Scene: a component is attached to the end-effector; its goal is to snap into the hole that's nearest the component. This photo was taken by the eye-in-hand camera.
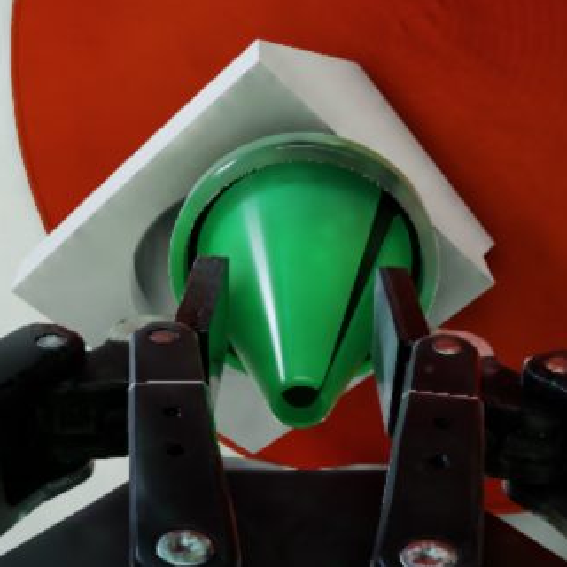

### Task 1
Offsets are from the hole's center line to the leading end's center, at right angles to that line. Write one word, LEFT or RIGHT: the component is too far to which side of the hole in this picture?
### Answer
RIGHT

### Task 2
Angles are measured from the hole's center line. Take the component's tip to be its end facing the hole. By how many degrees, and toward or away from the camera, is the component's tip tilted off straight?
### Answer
12.2 degrees, away from the camera.

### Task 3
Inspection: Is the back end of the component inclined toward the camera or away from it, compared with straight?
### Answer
The back end is inclined 12.2° toward the camera.

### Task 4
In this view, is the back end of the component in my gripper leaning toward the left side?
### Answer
Yes

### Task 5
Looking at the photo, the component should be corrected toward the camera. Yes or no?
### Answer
No

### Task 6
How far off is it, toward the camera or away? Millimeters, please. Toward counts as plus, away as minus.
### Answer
+15.2 mm

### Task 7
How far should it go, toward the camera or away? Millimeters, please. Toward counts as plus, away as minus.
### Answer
-15.2 mm
